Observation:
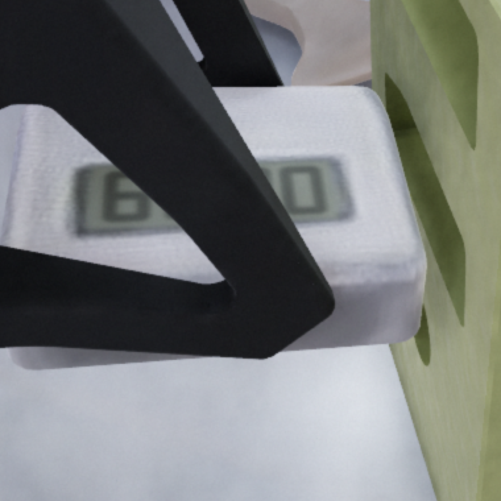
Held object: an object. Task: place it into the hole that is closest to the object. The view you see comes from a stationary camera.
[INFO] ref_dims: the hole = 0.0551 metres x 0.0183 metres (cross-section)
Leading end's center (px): [399, 193]
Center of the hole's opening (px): [421, 180]
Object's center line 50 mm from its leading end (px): [83, 206]
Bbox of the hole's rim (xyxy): [385, 72, 465, 324]
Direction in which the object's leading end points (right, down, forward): [0.96, -0.05, 0.28]
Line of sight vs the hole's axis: 78 degrees
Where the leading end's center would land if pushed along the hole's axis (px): [423, 189]
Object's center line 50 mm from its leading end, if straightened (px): [87, 241]

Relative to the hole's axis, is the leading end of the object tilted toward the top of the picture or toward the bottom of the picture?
Down

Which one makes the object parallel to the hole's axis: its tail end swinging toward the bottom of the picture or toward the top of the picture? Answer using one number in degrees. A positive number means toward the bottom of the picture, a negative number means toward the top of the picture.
6

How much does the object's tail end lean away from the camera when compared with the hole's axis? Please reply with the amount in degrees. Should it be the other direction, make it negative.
0

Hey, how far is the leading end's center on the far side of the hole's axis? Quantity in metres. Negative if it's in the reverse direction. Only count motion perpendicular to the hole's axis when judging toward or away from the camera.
-0.001
